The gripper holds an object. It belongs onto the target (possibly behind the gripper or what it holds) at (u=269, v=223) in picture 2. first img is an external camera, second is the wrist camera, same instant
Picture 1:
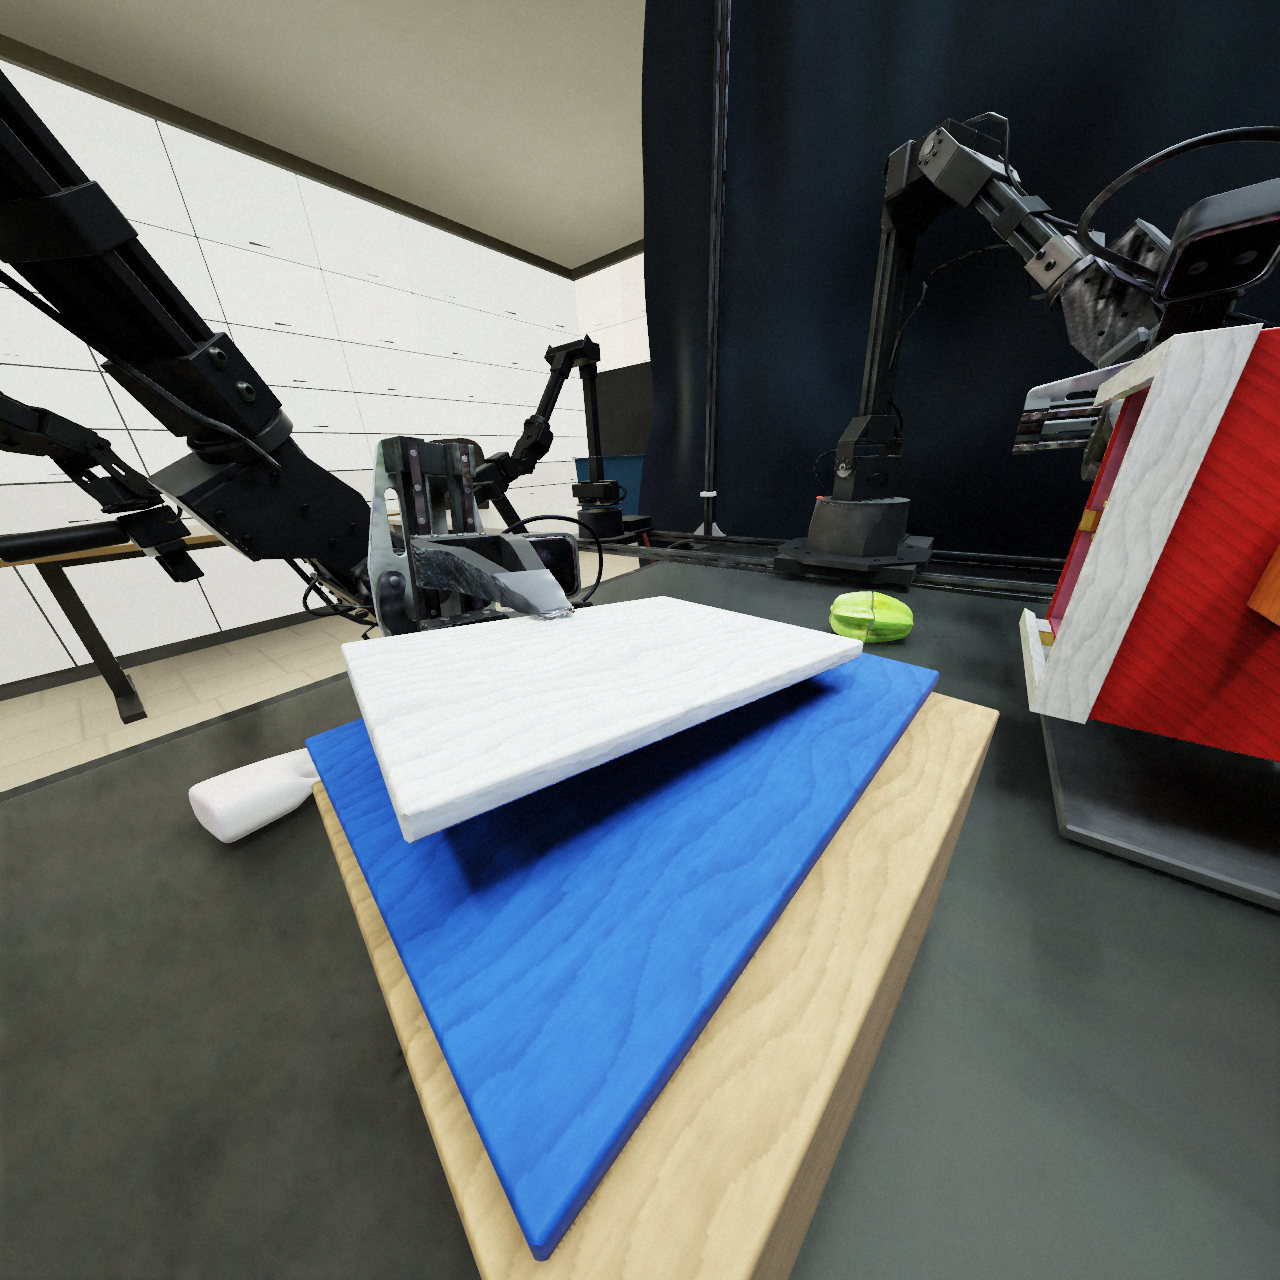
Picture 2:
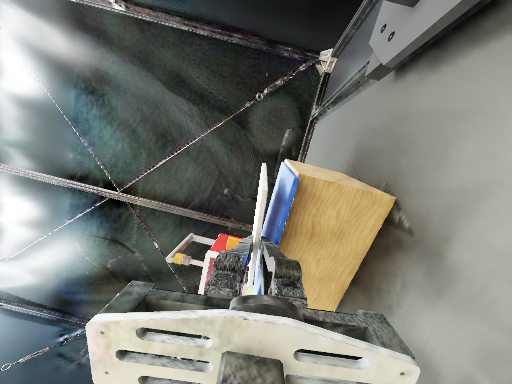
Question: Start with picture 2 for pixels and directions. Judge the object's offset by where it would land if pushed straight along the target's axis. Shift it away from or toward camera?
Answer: Away
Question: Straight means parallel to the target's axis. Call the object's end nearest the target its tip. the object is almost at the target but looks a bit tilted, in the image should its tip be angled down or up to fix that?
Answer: its tip should be angled down.
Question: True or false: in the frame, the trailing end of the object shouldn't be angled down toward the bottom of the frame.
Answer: True
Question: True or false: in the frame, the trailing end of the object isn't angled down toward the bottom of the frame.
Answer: False
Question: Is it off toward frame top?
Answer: Yes
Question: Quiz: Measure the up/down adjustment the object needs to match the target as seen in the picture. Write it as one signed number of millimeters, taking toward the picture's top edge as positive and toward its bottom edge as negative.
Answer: -1.1 mm
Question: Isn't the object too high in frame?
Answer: Yes
